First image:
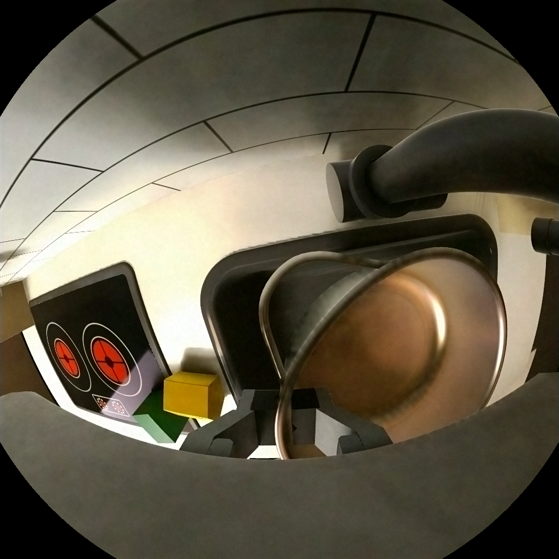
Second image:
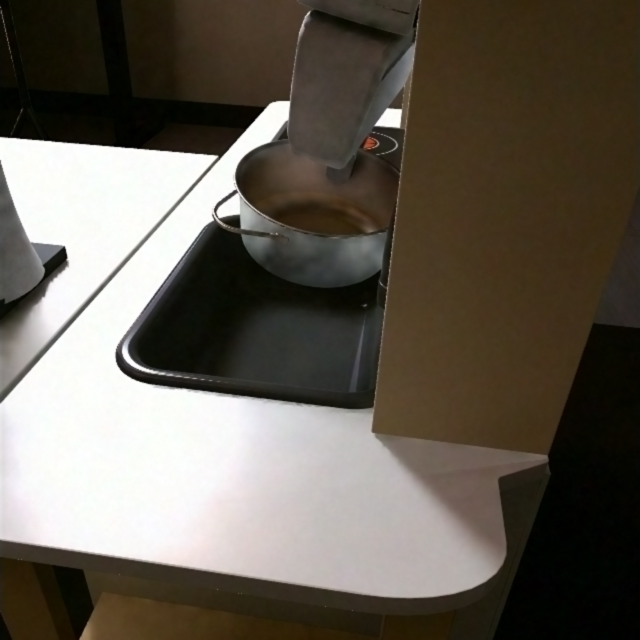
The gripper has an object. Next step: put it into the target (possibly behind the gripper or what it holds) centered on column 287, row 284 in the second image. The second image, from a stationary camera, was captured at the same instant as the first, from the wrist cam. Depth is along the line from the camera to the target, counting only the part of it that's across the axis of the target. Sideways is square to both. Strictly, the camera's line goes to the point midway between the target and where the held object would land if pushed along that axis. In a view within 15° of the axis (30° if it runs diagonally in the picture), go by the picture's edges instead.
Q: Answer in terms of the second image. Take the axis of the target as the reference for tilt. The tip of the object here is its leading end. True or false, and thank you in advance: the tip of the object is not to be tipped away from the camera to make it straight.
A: True
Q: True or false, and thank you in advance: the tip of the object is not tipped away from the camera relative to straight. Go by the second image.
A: False
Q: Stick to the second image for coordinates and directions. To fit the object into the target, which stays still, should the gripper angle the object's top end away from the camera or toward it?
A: Angle the top end 11 degrees away from the camera.
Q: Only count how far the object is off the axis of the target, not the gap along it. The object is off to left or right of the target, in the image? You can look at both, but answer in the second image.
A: Right
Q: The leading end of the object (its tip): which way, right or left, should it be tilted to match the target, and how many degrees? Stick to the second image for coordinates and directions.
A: Right, 5°
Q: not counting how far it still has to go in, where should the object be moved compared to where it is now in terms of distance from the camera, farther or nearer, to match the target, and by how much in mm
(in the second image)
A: nearer, 11.3 mm
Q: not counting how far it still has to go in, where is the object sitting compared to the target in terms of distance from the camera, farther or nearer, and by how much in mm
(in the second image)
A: farther, 11.3 mm
